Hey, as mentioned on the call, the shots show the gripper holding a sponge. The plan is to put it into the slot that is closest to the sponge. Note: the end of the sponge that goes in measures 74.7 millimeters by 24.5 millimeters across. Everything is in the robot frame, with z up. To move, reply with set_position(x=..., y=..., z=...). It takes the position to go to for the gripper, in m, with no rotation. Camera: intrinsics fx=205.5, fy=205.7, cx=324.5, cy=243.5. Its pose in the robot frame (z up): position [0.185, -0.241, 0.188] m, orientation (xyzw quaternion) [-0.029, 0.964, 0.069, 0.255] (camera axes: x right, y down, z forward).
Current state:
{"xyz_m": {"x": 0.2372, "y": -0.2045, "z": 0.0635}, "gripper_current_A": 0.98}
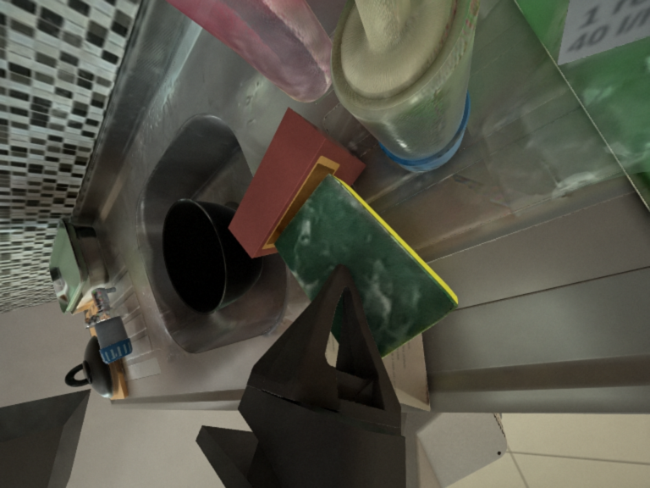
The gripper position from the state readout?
{"x": 0.2372, "y": -0.2045, "z": 0.0635}
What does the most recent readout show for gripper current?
0.98 A
